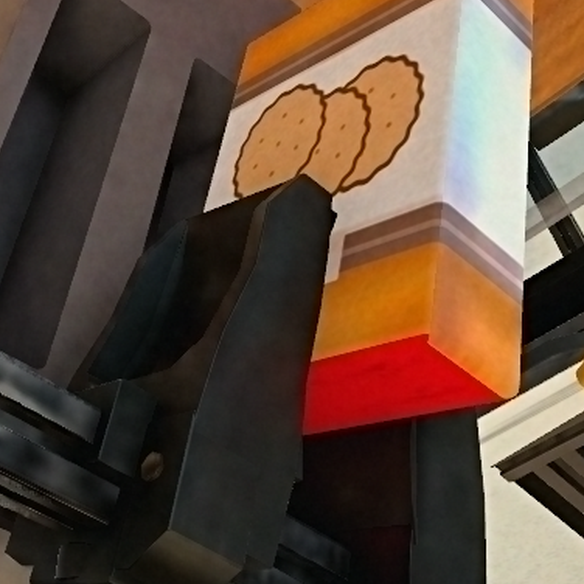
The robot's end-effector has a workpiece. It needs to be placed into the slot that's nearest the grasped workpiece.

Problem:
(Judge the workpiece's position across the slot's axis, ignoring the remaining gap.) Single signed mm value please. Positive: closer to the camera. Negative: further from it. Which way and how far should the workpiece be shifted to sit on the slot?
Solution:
1.7
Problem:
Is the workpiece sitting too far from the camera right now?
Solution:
Yes
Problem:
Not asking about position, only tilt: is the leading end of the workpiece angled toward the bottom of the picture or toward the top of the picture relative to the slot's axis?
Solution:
Up
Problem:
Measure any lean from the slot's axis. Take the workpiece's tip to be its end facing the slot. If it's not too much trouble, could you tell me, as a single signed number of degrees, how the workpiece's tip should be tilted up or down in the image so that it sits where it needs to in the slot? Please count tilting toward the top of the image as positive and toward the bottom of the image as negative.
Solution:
-4°
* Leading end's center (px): (240, 225)
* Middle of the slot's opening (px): (195, 232)
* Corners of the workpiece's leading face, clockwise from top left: (246, 41), (308, 94), (233, 451), (148, 402)
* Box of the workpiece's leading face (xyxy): [148, 41, 308, 451]
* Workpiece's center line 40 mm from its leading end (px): (443, 141)
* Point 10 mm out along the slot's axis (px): (234, 210)
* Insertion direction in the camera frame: [-0.60, 0.38, 0.70]
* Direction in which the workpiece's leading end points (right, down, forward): [-0.63, 0.31, 0.71]
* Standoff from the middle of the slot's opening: 8.1 mm
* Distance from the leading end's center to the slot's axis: 3.2 mm
